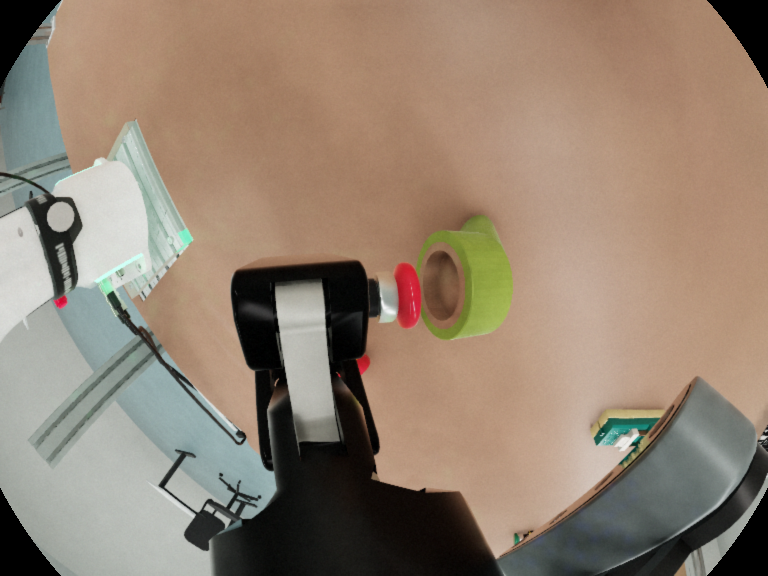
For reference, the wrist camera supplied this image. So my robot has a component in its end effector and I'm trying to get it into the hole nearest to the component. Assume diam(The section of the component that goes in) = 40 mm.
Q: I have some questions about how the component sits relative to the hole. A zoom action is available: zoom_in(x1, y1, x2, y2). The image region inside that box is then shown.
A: zoom_in(340, 210, 510, 380)
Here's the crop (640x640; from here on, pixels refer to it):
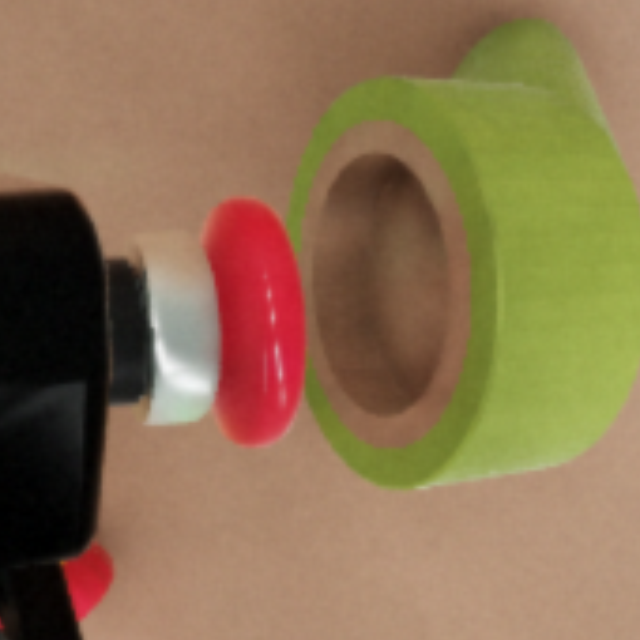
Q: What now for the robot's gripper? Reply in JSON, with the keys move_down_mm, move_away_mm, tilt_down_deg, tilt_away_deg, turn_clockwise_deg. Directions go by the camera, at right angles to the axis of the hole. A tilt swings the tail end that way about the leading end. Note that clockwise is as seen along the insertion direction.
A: {"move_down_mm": -4.9, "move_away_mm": -3.0, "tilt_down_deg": 0, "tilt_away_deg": -8, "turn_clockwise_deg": 0}
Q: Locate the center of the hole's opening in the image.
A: (374, 284)
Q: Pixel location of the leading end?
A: (275, 320)
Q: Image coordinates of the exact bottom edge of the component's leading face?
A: (282, 436)
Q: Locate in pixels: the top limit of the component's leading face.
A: (267, 203)
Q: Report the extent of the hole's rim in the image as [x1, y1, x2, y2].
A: [312, 152, 449, 417]
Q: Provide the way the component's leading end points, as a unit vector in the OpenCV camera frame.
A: [0.97, -0.06, 0.22]
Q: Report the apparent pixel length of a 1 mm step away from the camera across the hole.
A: 3.1
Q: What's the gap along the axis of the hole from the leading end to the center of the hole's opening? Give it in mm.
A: 17.1 mm
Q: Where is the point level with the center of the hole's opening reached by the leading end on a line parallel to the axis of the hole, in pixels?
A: (366, 314)
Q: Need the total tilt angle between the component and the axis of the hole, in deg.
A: 8°
